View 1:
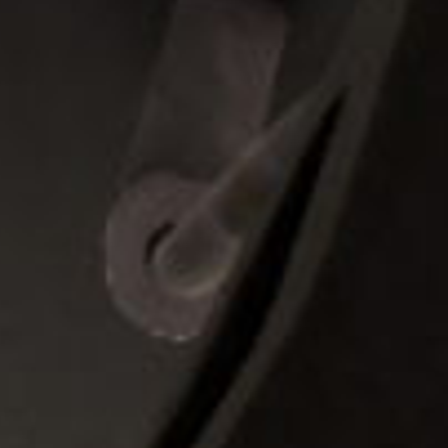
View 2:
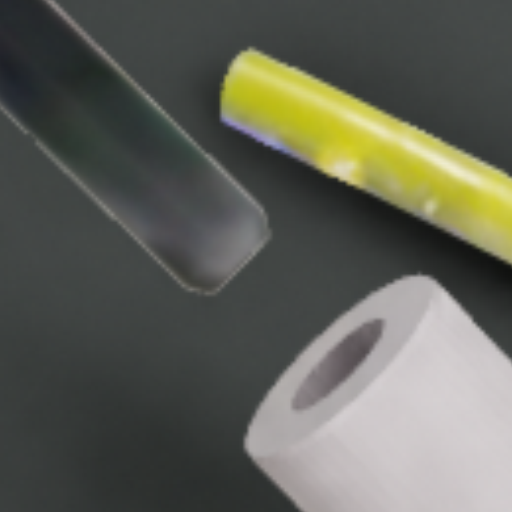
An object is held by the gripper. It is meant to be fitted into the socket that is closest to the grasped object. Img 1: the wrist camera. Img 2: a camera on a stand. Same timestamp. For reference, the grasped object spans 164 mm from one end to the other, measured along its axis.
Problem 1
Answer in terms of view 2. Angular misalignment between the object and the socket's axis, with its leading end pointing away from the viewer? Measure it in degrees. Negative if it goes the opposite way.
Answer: -15
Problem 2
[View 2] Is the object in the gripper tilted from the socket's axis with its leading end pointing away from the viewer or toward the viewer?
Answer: toward
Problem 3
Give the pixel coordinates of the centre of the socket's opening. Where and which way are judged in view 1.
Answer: (181, 257)
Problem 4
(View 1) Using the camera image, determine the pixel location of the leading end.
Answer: (181, 268)
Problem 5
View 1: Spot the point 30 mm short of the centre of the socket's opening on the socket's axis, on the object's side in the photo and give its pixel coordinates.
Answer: (194, 278)
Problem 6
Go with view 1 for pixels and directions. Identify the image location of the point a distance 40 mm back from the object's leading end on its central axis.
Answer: (258, 198)
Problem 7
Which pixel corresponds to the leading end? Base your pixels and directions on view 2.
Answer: (241, 265)
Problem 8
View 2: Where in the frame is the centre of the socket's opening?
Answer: (337, 364)
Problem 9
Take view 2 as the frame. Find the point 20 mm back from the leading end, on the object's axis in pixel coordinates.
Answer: (35, 64)
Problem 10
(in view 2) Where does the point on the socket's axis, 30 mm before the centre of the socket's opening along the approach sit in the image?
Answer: (43, 58)
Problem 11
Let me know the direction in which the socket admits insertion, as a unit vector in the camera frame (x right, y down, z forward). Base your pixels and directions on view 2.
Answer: [0.68, 0.67, 0.29]
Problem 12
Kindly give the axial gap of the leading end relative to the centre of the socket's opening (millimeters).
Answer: 10.3 mm
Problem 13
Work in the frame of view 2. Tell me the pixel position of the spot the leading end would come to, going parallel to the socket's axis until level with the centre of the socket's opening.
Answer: (339, 367)
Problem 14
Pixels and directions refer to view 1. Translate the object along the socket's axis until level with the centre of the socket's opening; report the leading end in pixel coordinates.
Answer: (177, 262)
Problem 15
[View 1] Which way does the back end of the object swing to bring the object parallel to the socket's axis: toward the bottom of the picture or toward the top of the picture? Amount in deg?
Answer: down, 13°
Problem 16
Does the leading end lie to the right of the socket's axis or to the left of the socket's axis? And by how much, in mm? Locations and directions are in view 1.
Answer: left, 0.4 mm
